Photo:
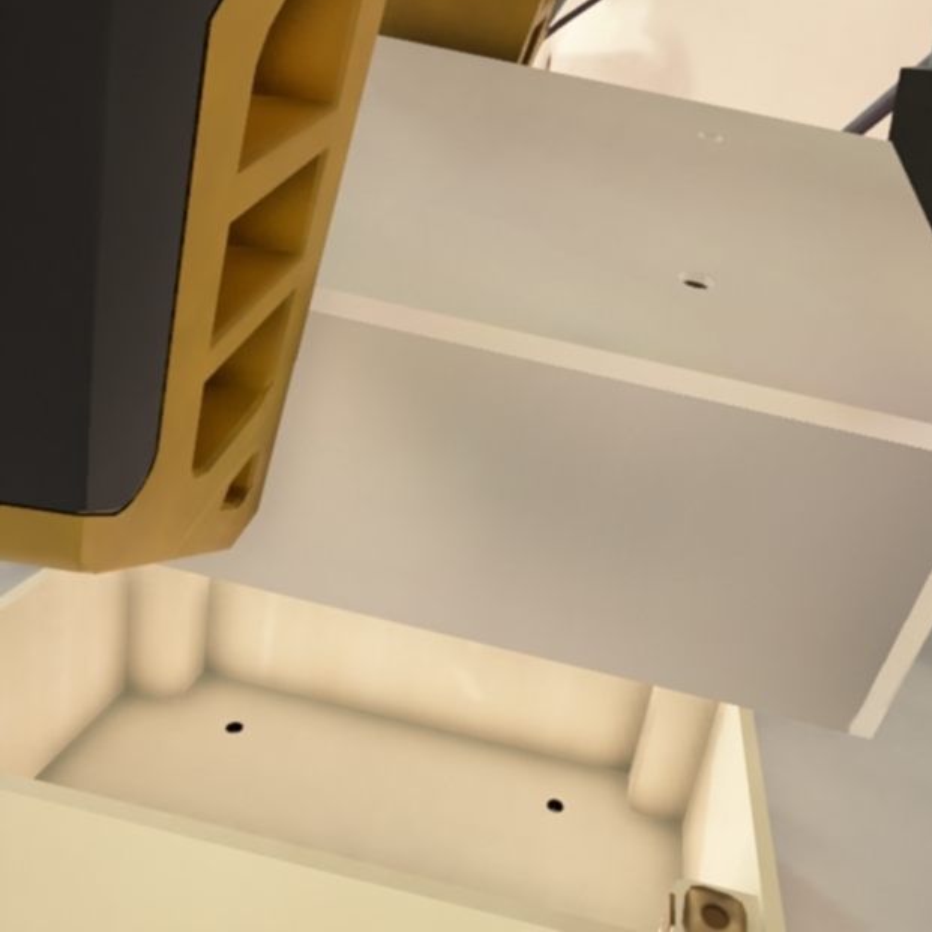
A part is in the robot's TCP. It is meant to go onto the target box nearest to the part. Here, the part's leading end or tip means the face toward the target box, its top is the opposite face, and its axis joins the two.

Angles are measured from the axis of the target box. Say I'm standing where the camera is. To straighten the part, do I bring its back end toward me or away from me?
Away

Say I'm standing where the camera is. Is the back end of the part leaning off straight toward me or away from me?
Toward

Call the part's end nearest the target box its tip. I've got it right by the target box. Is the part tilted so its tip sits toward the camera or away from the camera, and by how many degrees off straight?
Tip away from the camera, 19°

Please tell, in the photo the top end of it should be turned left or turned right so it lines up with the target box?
right

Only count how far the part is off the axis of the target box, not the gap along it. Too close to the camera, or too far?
Too close.
